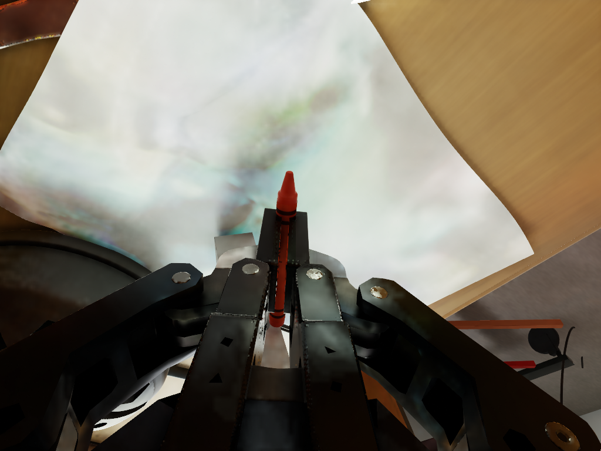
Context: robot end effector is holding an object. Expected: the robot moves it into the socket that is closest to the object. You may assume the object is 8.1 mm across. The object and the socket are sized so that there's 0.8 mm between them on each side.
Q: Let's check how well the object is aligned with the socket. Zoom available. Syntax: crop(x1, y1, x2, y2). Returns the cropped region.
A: crop(230, 270, 330, 370)
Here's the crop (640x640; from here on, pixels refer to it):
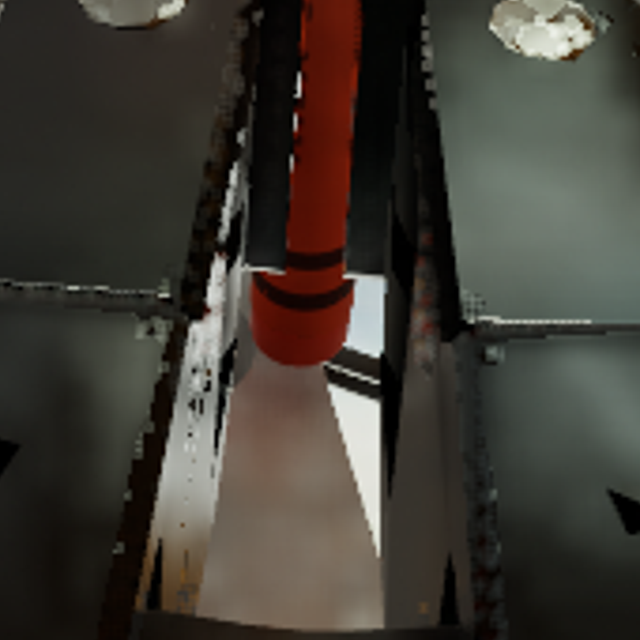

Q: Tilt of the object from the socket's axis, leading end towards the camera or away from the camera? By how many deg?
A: 6° towards

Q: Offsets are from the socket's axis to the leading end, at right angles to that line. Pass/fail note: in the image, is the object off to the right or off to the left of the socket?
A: Off to the right

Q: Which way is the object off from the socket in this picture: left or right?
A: right

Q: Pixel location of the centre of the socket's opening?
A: (194, 346)

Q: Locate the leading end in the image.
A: (299, 330)

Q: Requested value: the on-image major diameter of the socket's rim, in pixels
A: 123

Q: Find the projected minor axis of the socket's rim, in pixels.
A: 104

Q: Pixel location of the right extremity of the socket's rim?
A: (256, 348)

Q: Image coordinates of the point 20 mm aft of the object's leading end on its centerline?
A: (315, 146)

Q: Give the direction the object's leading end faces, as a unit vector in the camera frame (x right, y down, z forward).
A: [-0.10, 0.83, 0.55]

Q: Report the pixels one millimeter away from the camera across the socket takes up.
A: 10.9

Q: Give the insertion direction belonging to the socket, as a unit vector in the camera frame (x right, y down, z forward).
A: [-0.10, 0.77, 0.63]

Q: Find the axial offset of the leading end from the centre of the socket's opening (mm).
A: 3

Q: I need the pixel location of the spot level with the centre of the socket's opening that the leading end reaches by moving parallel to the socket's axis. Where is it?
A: (297, 352)

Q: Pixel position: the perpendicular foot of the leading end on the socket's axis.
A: (195, 324)

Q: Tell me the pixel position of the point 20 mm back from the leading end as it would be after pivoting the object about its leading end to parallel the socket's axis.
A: (313, 167)
